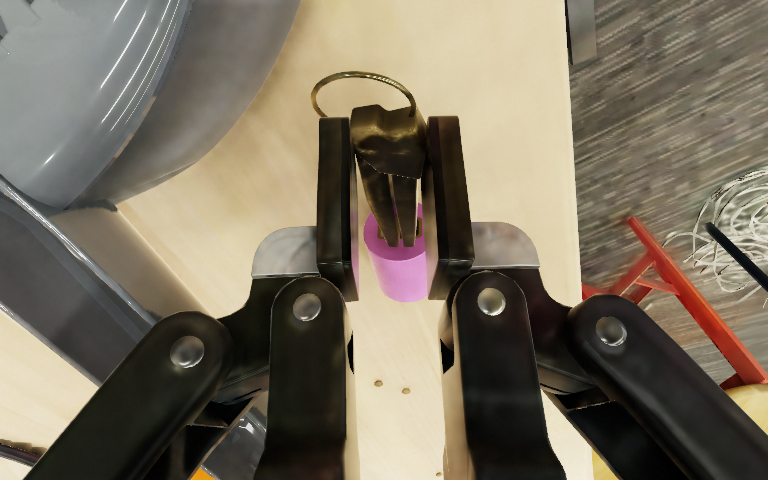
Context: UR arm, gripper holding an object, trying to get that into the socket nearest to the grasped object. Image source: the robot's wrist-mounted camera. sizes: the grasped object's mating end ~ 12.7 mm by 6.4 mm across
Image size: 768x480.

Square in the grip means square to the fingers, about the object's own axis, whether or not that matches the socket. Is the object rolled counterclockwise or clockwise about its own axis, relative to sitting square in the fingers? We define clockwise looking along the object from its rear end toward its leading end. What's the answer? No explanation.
Clockwise
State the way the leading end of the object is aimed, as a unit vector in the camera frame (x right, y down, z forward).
[0.11, 0.42, 0.90]
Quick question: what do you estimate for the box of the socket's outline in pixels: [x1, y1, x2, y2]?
[380, 219, 418, 238]
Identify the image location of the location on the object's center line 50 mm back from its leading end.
x=387, y=158
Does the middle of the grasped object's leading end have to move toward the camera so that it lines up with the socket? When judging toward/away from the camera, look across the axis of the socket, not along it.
No
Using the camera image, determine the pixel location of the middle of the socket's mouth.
x=399, y=228
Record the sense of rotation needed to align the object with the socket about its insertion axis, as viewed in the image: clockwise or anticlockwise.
anticlockwise
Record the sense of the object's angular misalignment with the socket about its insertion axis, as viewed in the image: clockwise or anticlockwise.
clockwise
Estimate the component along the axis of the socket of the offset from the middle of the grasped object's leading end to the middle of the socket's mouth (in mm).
3.0 mm
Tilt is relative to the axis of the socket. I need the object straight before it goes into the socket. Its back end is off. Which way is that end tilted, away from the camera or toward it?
Toward the camera.
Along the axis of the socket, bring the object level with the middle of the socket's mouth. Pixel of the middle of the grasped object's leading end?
x=401, y=245
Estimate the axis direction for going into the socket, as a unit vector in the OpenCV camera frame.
[0.13, 0.52, 0.84]
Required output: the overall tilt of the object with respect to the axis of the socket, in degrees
7 degrees
